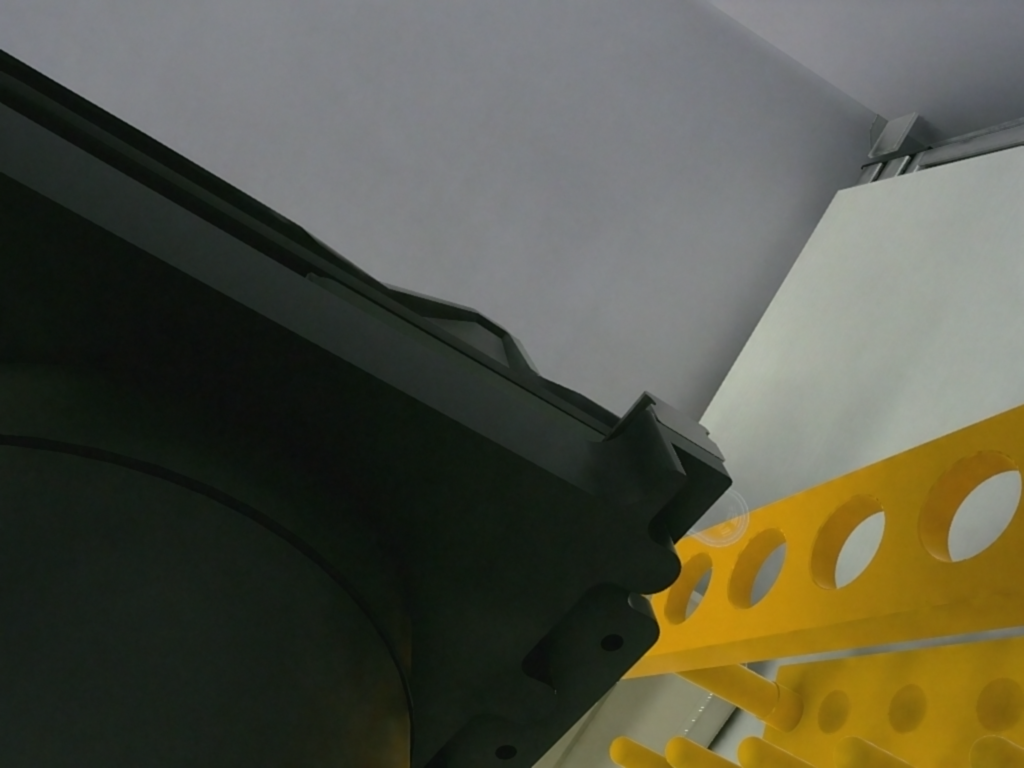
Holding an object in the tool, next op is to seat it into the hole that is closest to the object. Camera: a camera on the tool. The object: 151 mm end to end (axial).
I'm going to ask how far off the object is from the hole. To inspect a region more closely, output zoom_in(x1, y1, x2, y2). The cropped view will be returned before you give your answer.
zoom_in(690, 430, 920, 660)
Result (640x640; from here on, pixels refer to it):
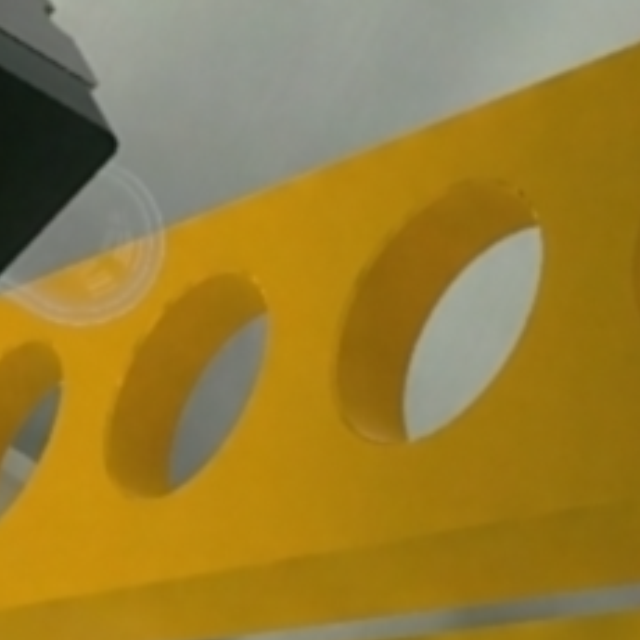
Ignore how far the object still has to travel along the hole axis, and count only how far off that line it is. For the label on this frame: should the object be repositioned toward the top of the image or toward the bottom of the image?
Bottom
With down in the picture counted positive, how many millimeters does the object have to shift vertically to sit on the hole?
6 mm
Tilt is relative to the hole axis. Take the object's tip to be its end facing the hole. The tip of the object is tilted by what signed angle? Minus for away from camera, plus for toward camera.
-12.1°
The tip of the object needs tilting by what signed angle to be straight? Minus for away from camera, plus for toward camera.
+12.1°
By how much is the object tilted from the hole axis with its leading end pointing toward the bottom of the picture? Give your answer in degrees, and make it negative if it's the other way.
-0.3
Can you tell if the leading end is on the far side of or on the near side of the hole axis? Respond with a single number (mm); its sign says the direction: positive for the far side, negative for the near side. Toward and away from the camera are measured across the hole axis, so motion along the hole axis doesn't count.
-2
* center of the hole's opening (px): [183, 382]
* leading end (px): [136, 272]
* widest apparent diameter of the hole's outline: 248 px
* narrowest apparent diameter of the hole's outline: 123 px
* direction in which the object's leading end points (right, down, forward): [0.81, 0.47, 0.34]
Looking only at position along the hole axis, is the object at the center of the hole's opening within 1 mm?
no
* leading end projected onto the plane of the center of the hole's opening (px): [227, 323]
